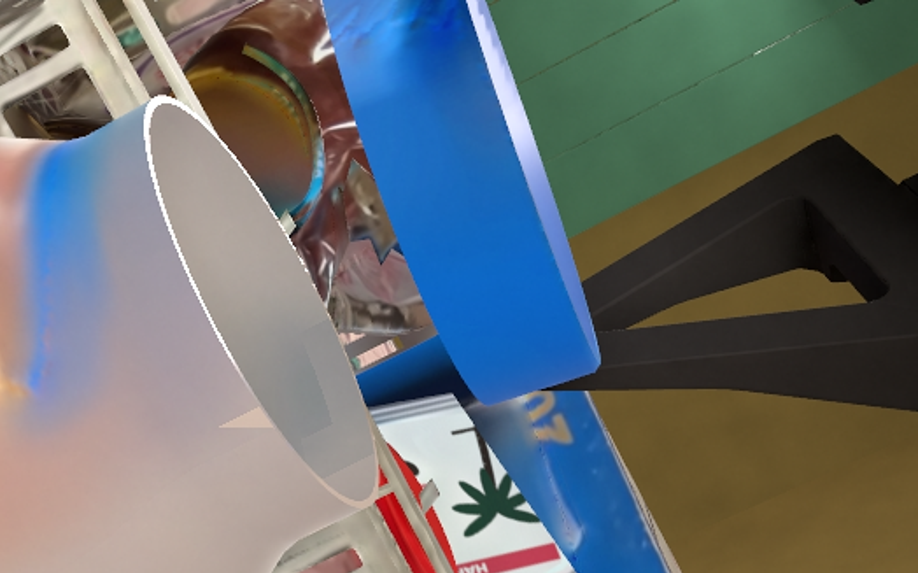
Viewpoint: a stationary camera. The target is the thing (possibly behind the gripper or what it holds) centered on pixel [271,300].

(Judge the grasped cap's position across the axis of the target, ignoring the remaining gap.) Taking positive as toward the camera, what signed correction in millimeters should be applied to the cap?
+4.3 mm
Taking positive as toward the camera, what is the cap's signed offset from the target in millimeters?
-4.3 mm
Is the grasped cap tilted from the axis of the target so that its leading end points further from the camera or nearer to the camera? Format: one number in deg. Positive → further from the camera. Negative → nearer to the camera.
2
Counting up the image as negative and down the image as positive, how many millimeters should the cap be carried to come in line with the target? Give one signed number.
+8.0 mm
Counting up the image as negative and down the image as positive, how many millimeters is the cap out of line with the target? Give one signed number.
-8.0 mm
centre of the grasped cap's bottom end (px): [412, 169]
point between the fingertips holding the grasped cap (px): [429, 169]
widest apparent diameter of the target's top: 458 px
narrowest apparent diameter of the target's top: 109 px
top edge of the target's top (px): [162, 94]
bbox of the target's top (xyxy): [144, 97, 378, 507]
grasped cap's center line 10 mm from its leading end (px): [472, 147]
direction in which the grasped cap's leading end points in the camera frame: [-0.93, 0.31, 0.21]
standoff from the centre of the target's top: 29.0 mm
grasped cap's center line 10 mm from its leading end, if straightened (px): [469, 139]
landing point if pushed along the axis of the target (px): [253, 253]
